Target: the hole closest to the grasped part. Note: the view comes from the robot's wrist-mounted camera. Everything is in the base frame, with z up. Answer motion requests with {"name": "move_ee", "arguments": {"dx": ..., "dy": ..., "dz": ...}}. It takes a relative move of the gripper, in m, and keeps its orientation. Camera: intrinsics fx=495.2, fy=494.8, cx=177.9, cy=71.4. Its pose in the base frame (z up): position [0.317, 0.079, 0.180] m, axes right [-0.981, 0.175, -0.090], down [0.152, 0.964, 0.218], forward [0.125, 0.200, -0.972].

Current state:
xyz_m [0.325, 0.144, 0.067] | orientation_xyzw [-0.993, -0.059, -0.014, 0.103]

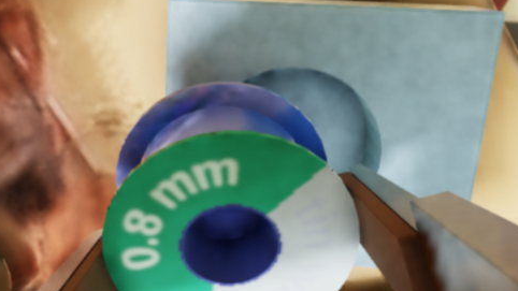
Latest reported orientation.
[-0.993, -0.059, -0.014, 0.103]
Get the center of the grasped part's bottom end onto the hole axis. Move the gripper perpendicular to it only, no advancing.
{"name": "move_ee", "arguments": {"dx": -0.022, "dy": 0.009, "dz": 0.000}}
